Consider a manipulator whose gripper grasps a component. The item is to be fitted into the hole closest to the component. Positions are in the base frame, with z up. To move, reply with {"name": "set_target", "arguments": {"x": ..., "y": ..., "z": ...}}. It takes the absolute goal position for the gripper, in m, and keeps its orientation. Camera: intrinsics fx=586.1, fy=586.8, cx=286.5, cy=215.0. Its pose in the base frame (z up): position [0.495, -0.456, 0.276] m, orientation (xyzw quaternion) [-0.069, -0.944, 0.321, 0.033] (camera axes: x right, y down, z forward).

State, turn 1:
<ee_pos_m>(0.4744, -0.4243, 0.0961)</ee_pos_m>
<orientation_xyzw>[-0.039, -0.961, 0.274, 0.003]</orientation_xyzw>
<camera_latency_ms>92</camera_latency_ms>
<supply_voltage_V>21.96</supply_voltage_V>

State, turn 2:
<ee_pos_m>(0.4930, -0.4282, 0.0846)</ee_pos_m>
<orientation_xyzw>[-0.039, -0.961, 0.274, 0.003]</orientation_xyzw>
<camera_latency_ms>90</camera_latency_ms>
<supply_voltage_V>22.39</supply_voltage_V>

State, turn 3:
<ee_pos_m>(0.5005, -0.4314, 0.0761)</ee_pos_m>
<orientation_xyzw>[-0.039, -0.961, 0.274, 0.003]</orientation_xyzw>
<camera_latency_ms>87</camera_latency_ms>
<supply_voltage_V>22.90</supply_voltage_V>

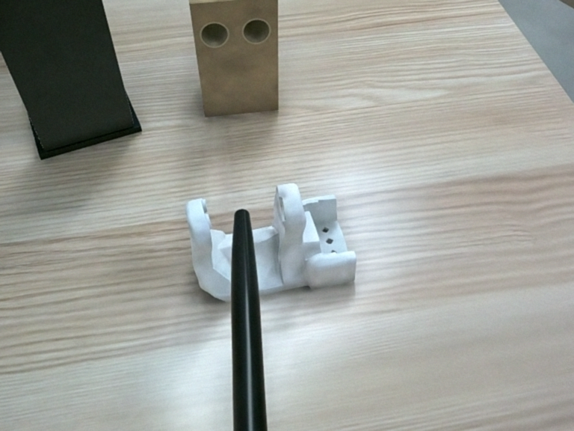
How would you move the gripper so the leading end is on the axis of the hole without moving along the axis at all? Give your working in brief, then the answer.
Now at (0.5005, -0.4314, 0.0761)
Move by (0.0020, 0.0000, -0.0001)
x: 0.5005 + 0.0020 = 0.5025
y: -0.4314 + 0.0000 = -0.4314
z: 0.0761 - 0.0001 = 0.0760
Answer: {"name": "set_target", "arguments": {"x": 0.5025, "y": -0.4314, "z": 0.0760}}
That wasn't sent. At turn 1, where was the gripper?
(0.4744, -0.4243, 0.0961)
